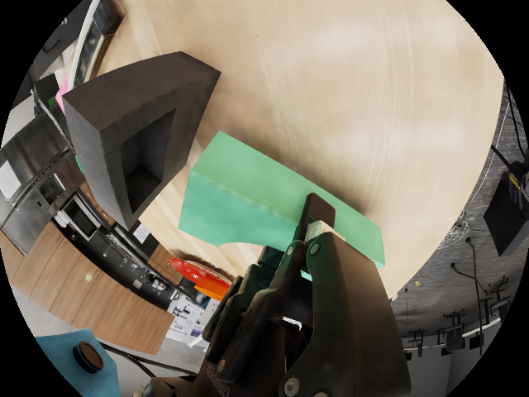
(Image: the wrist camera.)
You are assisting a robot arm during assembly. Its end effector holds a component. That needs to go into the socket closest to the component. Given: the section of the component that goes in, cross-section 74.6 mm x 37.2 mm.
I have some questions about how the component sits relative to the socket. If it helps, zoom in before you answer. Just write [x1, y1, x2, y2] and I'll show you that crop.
[60, 60, 320, 320]
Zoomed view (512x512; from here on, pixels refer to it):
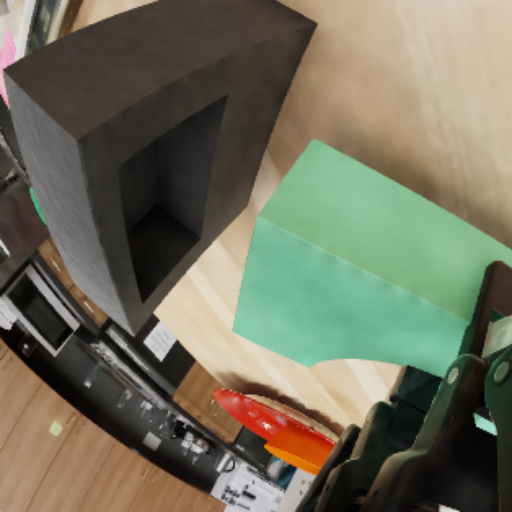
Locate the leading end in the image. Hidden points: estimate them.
[262, 247]
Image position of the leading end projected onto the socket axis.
[245, 268]
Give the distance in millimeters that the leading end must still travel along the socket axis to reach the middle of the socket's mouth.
33 mm
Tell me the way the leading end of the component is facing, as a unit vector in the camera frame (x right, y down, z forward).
[-0.86, -0.44, -0.26]
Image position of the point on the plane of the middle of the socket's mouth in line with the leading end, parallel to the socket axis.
[190, 195]
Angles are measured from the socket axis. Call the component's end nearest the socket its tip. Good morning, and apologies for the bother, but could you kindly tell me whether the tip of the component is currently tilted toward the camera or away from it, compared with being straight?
Toward
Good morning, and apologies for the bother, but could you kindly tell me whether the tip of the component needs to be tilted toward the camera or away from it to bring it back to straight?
Away
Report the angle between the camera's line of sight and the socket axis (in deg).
67
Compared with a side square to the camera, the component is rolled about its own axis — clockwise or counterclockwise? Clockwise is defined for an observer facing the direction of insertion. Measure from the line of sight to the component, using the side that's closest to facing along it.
Clockwise
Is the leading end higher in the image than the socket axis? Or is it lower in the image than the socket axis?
Higher
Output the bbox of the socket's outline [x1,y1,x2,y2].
[117, 93, 228, 305]
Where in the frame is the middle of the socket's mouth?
[171, 214]
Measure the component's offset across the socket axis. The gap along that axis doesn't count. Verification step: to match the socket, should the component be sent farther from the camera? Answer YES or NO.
NO
